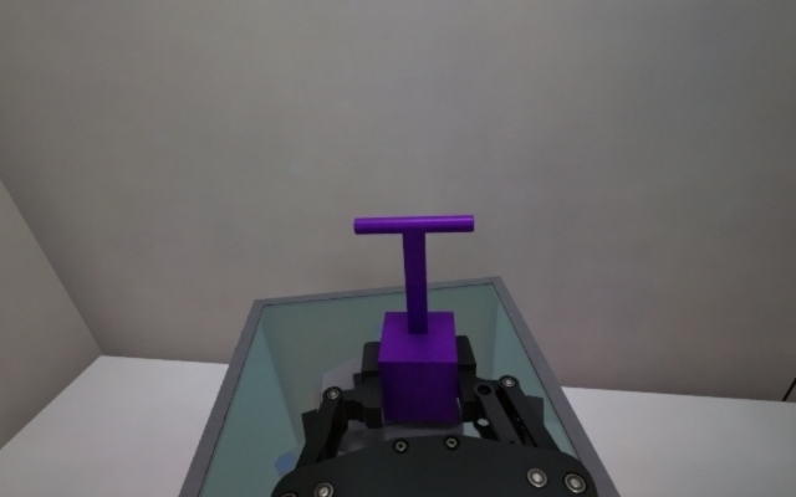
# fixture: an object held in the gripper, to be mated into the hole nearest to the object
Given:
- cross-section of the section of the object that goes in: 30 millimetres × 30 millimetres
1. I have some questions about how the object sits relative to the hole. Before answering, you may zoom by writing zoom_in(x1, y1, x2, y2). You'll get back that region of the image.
zoom_in(230, 107, 620, 497)
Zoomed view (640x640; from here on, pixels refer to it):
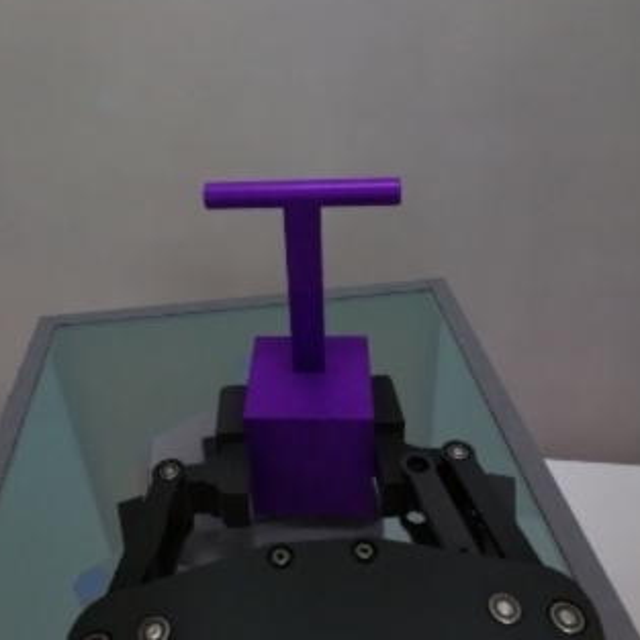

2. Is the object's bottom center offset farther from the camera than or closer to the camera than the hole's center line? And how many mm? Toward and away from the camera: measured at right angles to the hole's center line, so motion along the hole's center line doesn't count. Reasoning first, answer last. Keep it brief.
Bottom at (313, 468), hole at (258, 473)
Gap along the axis ≈ 4.6 mm
Pushed straight in, it lands at (314, 480)
Its miss has a component of 11.0 px closer to the camera
Scale that way ≈ 2.94 px/mm
Offset = 11.0 / 2.94 = 3.7 mm
So: closer, 3.7 mm

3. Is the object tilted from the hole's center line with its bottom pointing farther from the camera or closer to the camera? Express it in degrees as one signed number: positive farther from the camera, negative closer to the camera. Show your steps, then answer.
Bottom at (313, 468)
50 mm back along its center line: (306, 321)
If it were straight, that would be at (306, 323)
The difference has a component of 1.9 px farther from the camera
At about 2.63 px/mm, that's 1.9 / 2.63 = 0.7 mm
Its tail end leans asin(0.7 / 50) = 1° that way, so its bottom points closer to the camera
So: -1

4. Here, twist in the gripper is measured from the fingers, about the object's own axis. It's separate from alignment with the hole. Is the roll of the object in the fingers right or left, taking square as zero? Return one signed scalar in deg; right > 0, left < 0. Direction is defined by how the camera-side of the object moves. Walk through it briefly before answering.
Across its bottom, its midline runs from (259, 467) to (369, 469)
Square in the fingers, that would run from (258, 472) to (368, 464)
So it's rolled about 6° left
So: -6

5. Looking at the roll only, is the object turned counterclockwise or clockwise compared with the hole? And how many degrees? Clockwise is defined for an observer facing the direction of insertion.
clockwise, 10°

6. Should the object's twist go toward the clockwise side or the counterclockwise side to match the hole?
counterclockwise

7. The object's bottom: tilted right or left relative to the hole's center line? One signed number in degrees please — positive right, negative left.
0

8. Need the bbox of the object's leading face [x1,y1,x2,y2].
[253, 427, 372, 517]

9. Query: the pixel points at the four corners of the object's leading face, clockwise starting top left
(263, 427), (366, 428), (372, 517), (253, 514)

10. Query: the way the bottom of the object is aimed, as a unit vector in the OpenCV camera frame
[0.06, 0.87, 0.49]

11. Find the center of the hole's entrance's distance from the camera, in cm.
19.6 cm

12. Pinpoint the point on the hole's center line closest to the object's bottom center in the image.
(257, 462)

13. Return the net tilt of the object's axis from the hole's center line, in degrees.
1°
